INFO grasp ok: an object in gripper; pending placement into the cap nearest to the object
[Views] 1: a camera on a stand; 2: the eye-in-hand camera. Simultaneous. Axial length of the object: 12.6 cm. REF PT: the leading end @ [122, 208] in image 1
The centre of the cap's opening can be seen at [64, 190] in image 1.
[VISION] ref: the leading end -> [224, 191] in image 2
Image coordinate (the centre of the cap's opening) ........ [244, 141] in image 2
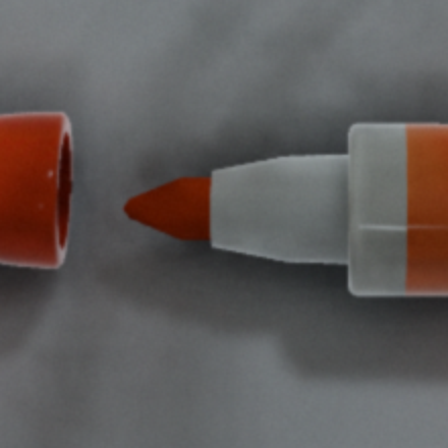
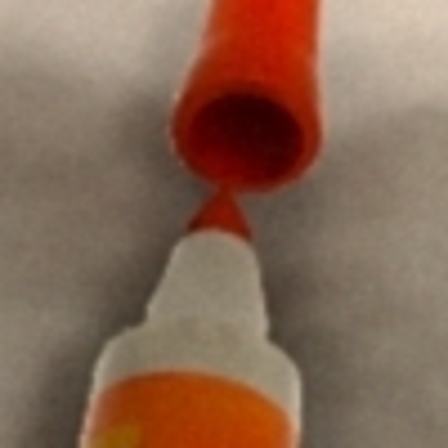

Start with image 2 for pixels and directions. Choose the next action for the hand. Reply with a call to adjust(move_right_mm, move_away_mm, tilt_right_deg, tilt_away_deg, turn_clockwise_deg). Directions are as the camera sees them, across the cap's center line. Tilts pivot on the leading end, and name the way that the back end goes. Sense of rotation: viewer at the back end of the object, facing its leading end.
adjust(1.1, -1.5, -1, 2, 0)
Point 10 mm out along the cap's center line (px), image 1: [169, 193]
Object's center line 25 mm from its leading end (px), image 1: [384, 209]
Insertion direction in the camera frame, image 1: [-1.00, -0.03, -0.02]
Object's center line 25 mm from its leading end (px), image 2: [194, 413]
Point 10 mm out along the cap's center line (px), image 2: [233, 217]
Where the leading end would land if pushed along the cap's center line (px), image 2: [231, 151]
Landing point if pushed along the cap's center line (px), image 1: [64, 206]

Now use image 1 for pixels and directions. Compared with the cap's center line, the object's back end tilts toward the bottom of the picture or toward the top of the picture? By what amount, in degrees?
Up, 1.4 degrees

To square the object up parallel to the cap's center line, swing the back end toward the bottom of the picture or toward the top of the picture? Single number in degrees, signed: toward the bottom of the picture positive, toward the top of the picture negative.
1.4
